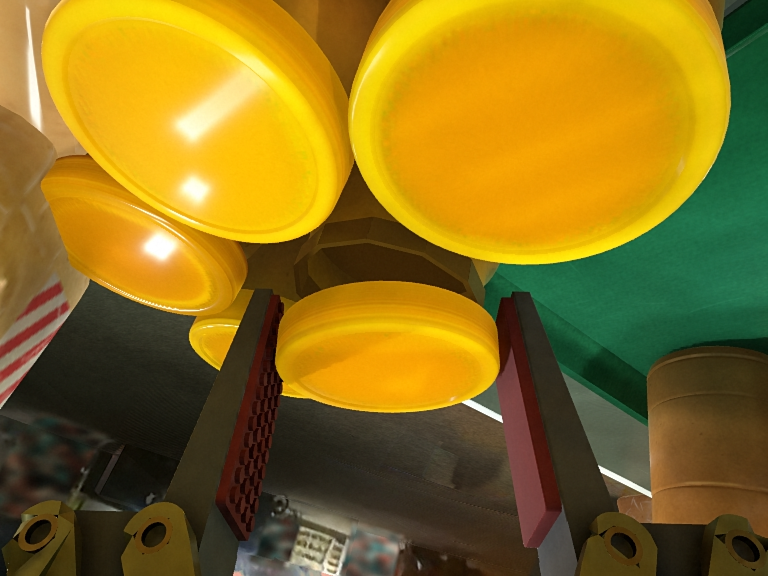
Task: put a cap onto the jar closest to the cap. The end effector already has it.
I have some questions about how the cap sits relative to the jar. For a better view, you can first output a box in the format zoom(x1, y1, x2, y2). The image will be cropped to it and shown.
zoom(220, 100, 570, 450)
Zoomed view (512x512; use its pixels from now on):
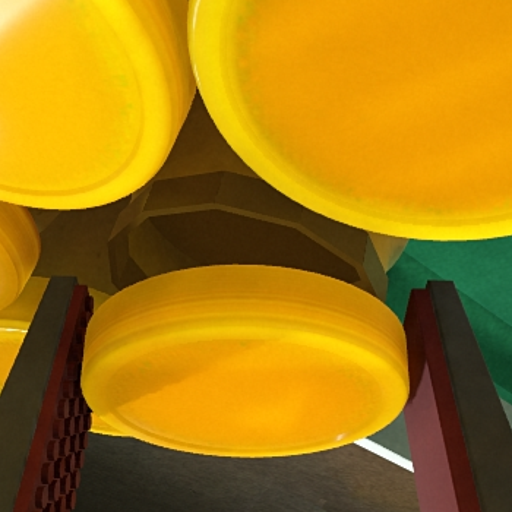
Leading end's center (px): [245, 353]
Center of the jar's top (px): [240, 296]
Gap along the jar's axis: 8.2 mm
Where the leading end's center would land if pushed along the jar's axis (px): [254, 316]

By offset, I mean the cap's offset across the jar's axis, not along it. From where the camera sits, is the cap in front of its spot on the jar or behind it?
behind

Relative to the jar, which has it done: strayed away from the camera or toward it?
away

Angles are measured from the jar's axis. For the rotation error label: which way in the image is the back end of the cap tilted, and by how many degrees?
Right, 12°

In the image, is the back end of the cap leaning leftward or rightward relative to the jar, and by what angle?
Rightward, 12°
